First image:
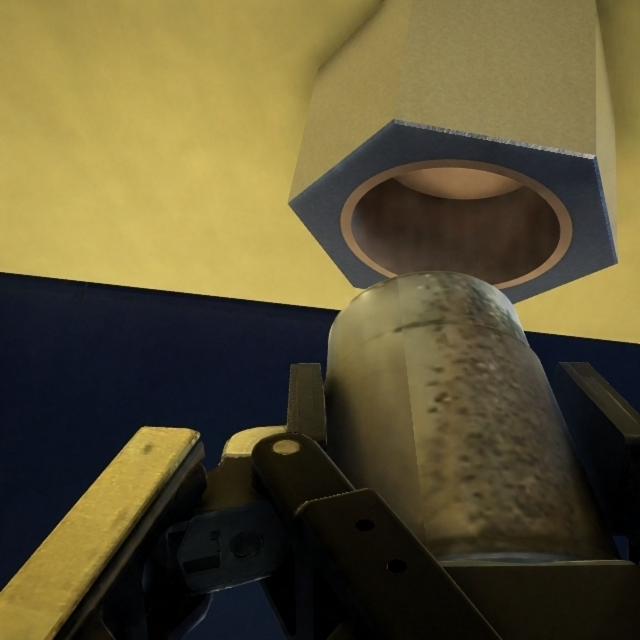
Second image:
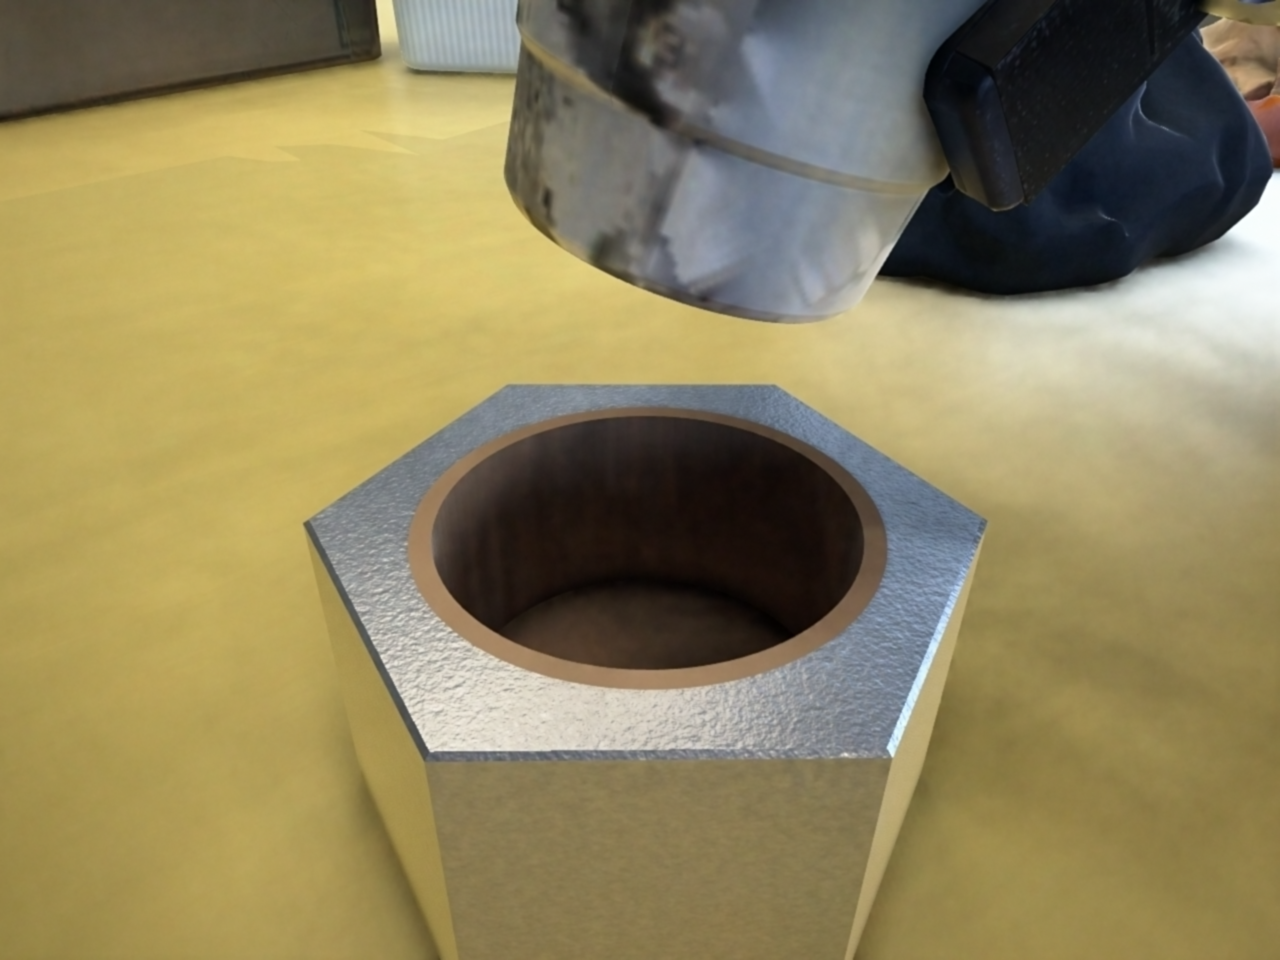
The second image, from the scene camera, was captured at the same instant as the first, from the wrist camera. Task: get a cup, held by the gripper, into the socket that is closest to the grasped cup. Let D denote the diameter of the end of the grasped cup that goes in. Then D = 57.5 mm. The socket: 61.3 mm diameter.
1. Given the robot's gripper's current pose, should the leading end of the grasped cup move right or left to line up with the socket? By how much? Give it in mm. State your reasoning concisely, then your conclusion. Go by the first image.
Leading end at (421, 332), socket at (452, 235)
Gap along the axis ≈ 37.7 mm
Pushed straight in, it lands at (434, 213)
Its miss has a component of 19.5 px left
Scale that way ≈ 3.52 px/mm
Offset = 19.5 / 3.52 = 5.5 mm
=> right, 5.5 mm
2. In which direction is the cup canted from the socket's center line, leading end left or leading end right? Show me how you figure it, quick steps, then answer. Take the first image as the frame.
Leading end at (421, 332)
50 mm back along its center line: (448, 514)
If it were straight, that would be at (398, 527)
The difference has a component of 47.2 px right
At about 4.59 px/mm, that's 47.2 / 4.59 = 10.3 mm
Its tail end leans asin(10.3 / 50) = 12° that way, so its leading end points left
=> left
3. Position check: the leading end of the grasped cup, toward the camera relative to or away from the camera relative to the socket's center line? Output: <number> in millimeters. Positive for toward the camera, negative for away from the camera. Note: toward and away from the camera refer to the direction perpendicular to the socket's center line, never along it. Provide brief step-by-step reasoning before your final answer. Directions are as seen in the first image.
The first image: leading end at (421, 332), socket at (452, 235)
The second image: leading end at (684, 236), socket at (648, 518)
Let g be the gap along the axis, d the offset away from the first image's camera, and s the offset to the right in the first image
s ≈ -5.5 mm
In the first image it looks 25.4 mm out along the axis: 0.83 g + 0.56 d + 0.01 s = 25.4
In the second image it looks 37.0 mm out along the axis: 0.81 g - 0.39 d - 0.43 s = 37.0
Solving: g = 37.7 mm, d = -10.5 mm
=> 10.5
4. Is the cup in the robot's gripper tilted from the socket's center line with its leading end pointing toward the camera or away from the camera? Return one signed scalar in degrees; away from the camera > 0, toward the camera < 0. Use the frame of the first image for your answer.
12
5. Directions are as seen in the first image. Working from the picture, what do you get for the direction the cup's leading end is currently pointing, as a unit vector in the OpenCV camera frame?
[-0.02, -0.77, 0.64]
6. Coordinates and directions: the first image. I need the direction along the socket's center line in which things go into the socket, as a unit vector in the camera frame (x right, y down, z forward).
[0.17, -0.88, 0.44]
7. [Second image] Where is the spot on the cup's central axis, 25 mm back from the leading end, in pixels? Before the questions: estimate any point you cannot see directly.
(754, 38)
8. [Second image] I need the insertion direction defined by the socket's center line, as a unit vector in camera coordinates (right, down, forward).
[-0.01, 0.84, 0.55]
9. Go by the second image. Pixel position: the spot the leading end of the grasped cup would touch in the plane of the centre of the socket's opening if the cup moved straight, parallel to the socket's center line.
(675, 477)
